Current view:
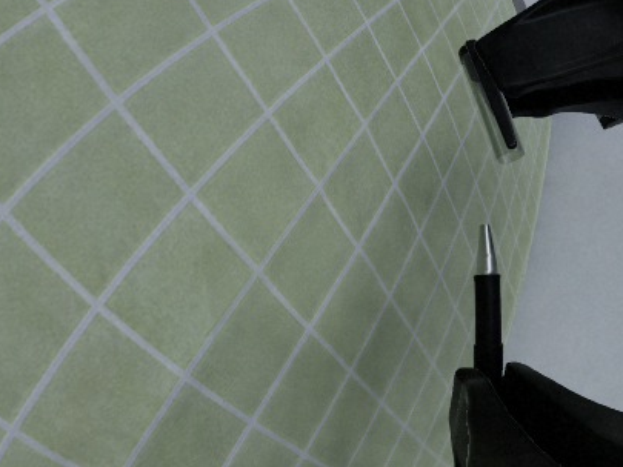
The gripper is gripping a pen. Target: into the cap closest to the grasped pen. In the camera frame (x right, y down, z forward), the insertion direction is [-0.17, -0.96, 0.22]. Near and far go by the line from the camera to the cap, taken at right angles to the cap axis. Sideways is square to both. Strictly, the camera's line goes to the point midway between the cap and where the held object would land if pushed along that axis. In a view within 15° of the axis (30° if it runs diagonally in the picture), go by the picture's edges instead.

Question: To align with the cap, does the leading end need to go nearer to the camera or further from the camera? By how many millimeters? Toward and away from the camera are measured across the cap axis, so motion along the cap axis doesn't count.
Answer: Nearer, 1 mm
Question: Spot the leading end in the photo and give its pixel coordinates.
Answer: (484, 224)
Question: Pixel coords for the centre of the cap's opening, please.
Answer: (511, 157)
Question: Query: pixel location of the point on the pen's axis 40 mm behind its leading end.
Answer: (488, 354)
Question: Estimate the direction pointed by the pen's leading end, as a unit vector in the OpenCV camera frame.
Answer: [-0.02, -0.99, 0.10]
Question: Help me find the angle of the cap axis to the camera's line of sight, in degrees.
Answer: 71.1 deg
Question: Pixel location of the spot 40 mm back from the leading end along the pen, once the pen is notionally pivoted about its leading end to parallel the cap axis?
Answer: (512, 352)
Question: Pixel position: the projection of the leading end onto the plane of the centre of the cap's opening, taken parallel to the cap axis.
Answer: (469, 170)
